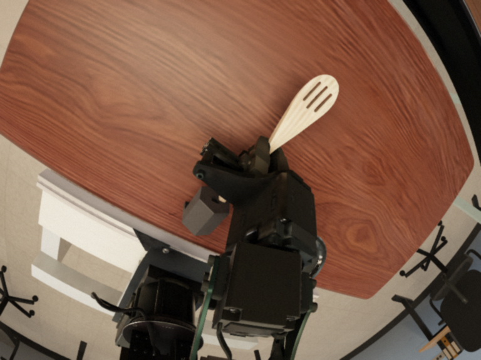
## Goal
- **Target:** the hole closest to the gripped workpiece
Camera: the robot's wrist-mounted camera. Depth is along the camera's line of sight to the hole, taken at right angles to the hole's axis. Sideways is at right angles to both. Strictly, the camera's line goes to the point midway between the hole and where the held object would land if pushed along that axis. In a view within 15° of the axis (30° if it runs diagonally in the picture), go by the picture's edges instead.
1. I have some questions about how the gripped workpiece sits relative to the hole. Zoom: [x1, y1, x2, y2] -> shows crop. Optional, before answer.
[180, 160, 280, 260]
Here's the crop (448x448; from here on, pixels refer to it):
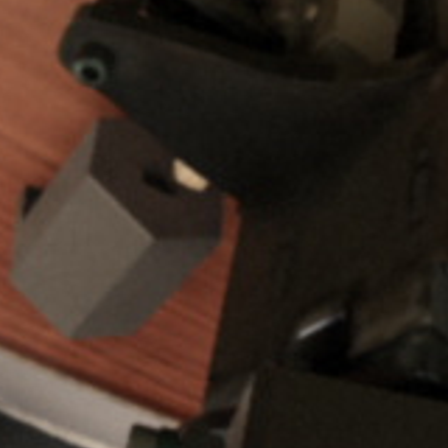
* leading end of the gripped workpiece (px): (186, 177)
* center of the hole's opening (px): (160, 177)
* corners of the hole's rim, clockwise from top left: (145, 156), (177, 172), (175, 197), (142, 181)
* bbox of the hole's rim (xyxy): [142, 156, 177, 197]
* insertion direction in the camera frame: [-0.57, 0.66, 0.50]
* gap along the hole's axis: 1.1 mm
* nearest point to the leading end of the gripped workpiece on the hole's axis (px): (163, 173)
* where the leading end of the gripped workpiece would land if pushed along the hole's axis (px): (183, 180)
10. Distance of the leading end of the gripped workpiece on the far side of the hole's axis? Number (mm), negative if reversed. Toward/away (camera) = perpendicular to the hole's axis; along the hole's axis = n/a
4.2
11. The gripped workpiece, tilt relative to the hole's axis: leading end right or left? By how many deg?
left, 2°
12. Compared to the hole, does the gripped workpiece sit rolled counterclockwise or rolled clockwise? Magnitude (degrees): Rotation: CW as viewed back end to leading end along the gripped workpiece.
Hard to tell from this view: probably between 25° clockwise and 10° counterclockwise. A closer look or another angle would help.
